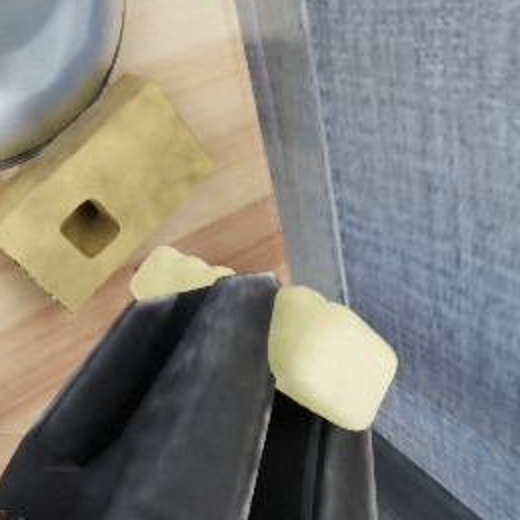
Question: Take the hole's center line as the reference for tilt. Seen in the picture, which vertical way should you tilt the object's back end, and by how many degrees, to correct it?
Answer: Down, 12.7°
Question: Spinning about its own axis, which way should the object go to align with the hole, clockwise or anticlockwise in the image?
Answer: It should go clockwise.
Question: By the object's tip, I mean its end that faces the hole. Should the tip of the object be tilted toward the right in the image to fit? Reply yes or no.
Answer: no
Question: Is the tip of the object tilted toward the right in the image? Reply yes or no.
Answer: yes
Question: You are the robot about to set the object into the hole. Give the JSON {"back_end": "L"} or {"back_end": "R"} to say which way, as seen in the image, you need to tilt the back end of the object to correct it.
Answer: {"back_end": "R"}
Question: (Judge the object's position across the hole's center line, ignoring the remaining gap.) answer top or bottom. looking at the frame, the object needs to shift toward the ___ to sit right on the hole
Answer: bottom
